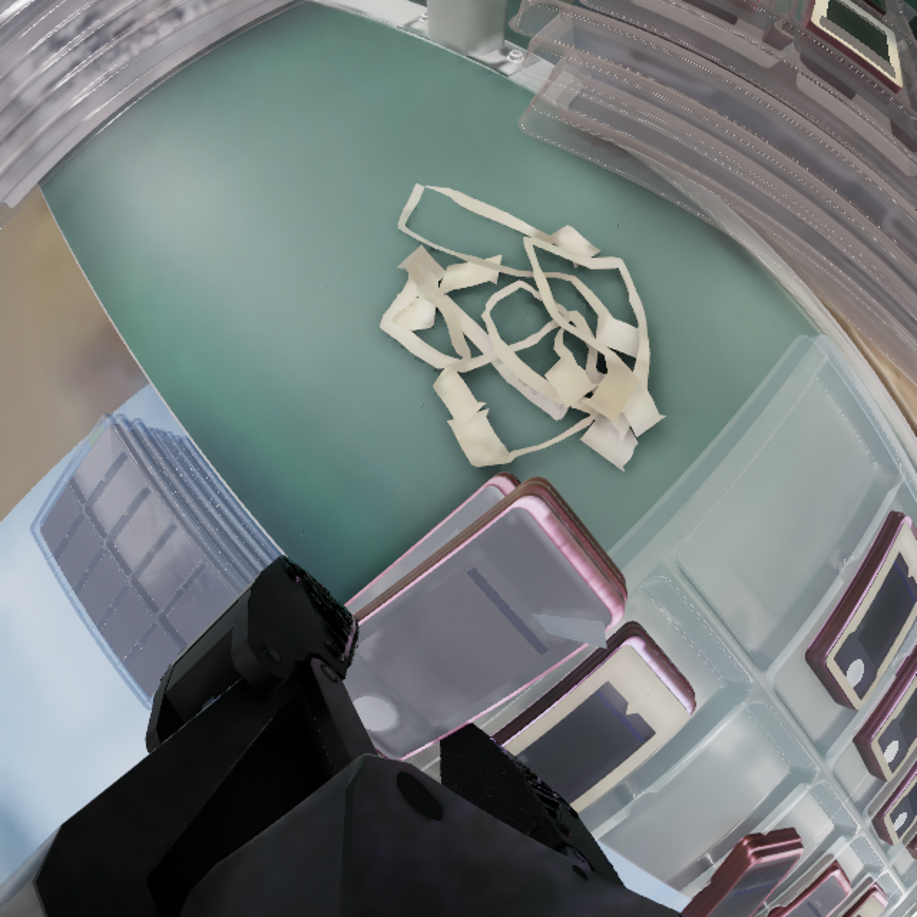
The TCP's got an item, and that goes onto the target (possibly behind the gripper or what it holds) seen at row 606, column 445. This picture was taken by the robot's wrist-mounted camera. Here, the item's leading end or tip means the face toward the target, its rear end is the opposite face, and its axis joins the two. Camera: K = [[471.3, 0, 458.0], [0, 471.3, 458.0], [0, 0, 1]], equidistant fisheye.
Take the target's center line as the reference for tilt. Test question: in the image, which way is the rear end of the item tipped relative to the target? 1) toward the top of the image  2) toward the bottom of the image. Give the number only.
2
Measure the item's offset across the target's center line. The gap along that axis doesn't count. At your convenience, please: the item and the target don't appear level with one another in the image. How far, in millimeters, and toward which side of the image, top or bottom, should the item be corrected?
Toward the top, 2.9 mm
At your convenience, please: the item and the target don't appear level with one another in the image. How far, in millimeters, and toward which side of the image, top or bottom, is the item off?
Toward the bottom, 2.9 mm
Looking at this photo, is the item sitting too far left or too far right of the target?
It's sitting too far right.
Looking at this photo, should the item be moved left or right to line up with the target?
It should be moved left.
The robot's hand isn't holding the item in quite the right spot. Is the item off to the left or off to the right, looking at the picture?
It's off to the right.
